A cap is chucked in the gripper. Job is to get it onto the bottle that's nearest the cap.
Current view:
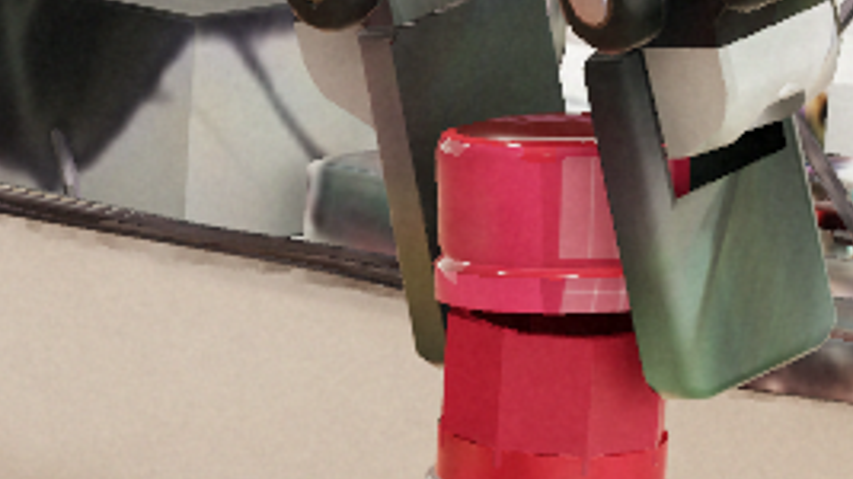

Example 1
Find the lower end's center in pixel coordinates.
(576, 293)
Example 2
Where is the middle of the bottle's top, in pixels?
(560, 312)
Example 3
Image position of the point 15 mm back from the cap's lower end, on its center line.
(573, 149)
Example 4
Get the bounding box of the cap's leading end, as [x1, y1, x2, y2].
[436, 273, 717, 313]
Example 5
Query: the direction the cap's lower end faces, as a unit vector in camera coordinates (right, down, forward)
[0.03, 0.99, 0.13]
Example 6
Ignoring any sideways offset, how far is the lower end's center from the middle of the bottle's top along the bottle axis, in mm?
2 mm
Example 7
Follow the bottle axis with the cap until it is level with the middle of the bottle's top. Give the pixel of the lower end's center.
(575, 312)
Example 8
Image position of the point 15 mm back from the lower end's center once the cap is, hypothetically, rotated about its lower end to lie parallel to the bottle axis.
(586, 151)
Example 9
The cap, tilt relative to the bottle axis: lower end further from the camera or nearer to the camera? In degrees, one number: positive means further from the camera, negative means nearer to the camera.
-5
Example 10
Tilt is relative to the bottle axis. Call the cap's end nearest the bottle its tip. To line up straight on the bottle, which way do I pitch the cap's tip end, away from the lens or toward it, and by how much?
Away from the lens, 5°
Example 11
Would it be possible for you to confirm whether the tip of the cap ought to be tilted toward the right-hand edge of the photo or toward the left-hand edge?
It ought to be tilted toward the left-hand edge.
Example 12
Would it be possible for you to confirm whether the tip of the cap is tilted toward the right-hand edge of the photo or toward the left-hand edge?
It is tilted toward the right-hand edge.
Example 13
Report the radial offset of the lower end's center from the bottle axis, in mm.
2 mm
